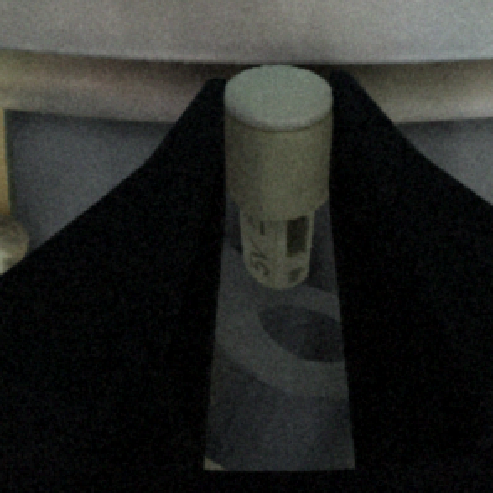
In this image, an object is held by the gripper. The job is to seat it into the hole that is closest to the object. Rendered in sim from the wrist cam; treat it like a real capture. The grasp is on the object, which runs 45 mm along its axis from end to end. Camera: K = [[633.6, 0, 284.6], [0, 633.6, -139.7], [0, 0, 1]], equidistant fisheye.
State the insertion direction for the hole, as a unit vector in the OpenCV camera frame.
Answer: [-0.33, 0.93, -0.16]
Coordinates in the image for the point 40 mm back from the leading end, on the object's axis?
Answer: (277, 112)
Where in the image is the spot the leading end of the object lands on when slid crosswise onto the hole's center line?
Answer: (331, 281)
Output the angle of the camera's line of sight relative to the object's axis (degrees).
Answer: 42 degrees
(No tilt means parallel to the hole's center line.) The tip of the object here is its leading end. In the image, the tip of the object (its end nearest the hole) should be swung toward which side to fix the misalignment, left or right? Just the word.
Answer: left
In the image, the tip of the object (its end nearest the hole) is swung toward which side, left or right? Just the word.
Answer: right
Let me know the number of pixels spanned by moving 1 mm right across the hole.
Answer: 4.7
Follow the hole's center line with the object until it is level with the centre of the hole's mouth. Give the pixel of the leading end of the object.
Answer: (253, 317)
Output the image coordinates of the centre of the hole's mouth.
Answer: (307, 332)
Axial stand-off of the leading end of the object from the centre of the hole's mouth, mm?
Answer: 14.0 mm
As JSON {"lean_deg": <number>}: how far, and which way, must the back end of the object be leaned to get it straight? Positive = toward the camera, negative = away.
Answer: {"lean_deg": -25}
